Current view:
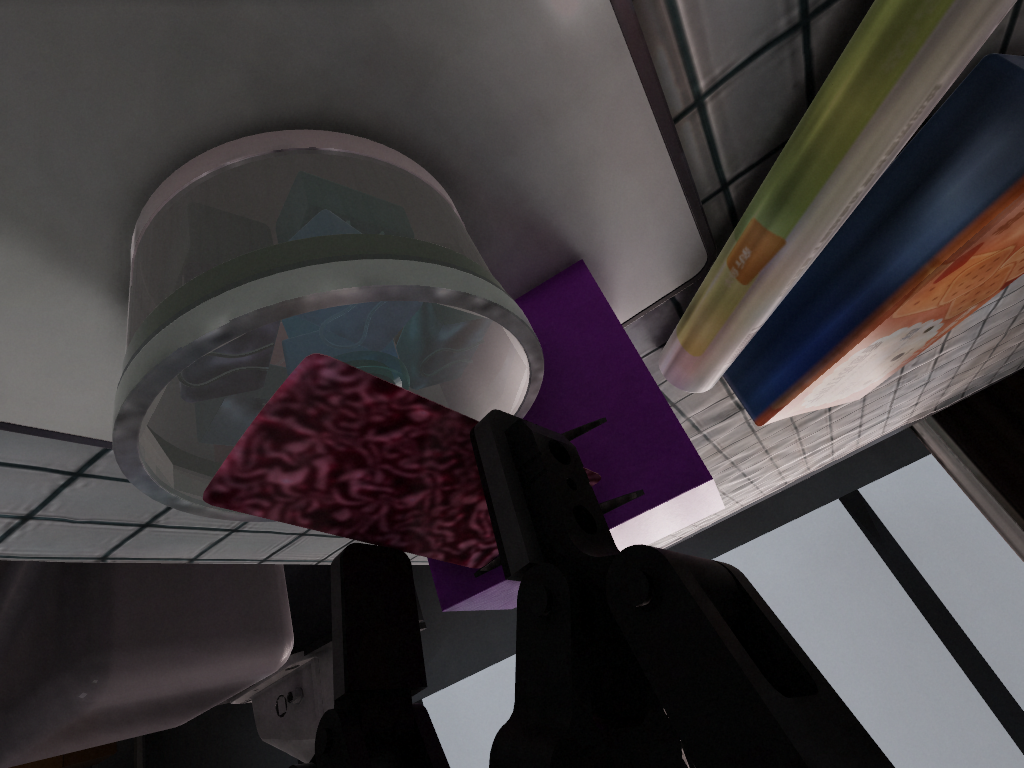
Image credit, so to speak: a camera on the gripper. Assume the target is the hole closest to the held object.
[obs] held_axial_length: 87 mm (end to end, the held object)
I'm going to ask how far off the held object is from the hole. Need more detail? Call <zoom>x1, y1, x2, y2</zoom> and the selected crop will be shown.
<zoom>180, 218, 730, 768</zoom>
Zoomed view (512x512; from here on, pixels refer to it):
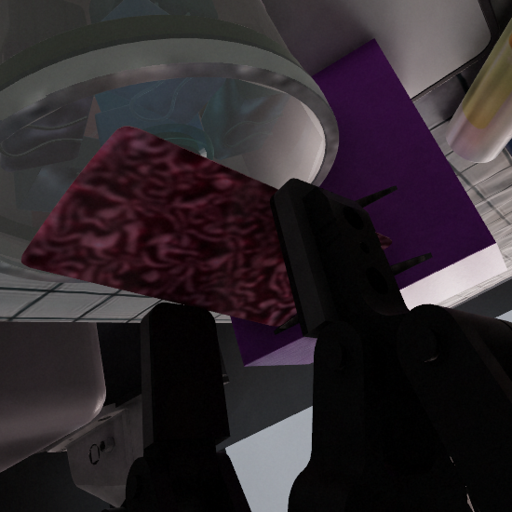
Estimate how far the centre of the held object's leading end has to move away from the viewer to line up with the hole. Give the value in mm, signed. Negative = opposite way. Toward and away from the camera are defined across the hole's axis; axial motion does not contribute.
0
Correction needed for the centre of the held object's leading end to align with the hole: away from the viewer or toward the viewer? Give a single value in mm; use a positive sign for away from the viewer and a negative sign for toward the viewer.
0
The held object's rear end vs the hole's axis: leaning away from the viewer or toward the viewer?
away
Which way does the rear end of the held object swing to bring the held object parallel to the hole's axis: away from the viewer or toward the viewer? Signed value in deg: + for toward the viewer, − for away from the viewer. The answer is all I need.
26
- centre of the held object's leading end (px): (333, 285)
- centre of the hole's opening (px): (348, 290)
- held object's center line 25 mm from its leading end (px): (273, 265)
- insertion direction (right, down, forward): [0.40, 0.34, 0.85]
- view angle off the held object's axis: 48 degrees
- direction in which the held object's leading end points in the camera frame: [0.74, 0.39, 0.55]
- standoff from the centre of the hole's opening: 14 mm
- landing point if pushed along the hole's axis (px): (347, 290)
